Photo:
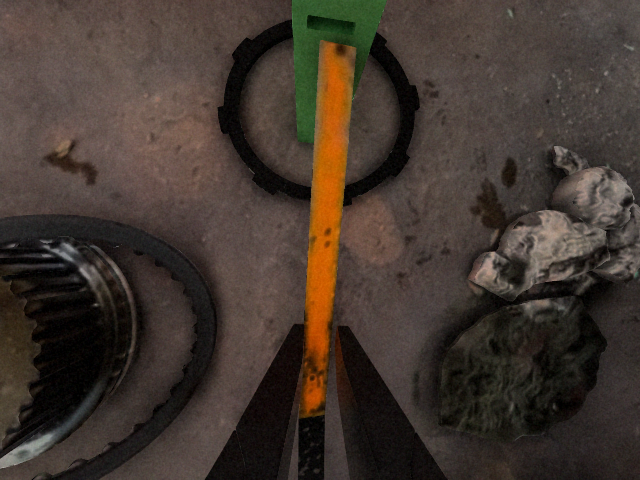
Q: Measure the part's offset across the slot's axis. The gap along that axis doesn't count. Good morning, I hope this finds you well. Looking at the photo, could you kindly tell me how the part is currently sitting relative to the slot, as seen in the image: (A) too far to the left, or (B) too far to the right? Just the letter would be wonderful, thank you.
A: B

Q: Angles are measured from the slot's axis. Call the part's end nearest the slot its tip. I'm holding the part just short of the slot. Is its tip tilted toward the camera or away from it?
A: Toward the camera.

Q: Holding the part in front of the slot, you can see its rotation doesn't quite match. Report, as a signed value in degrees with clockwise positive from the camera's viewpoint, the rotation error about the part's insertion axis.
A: +7.3 degrees

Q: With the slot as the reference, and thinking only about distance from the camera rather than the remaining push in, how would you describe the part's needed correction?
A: Closer to the camera

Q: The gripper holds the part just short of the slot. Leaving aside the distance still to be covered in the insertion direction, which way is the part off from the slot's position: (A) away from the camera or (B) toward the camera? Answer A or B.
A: A

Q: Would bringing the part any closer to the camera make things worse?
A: No

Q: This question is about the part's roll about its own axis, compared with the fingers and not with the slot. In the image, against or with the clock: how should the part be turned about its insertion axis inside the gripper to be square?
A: against the clock

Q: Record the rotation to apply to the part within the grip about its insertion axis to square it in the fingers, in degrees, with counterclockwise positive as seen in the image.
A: +9.1°
